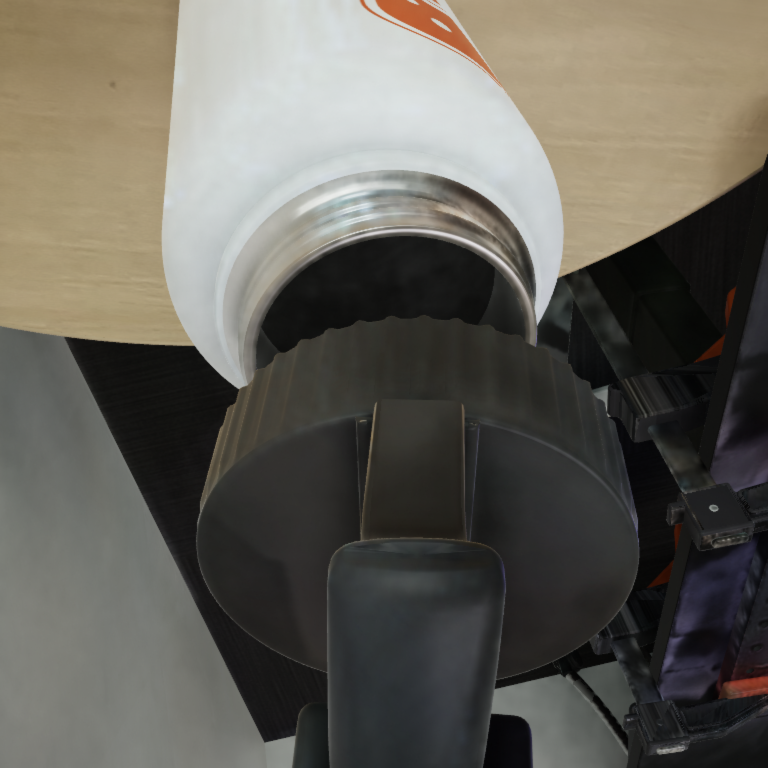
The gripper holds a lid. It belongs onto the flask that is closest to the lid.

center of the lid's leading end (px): (417, 473)
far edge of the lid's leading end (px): (448, 592)
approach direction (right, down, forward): [-0.15, -0.62, 0.77]
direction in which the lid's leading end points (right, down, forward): [0.05, -0.66, 0.75]
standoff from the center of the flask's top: 30 mm
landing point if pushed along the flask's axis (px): (390, 367)
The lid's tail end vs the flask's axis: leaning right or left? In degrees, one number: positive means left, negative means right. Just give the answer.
11
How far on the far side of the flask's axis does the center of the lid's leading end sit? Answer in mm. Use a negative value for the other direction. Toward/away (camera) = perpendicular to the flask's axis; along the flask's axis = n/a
2
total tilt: 11°
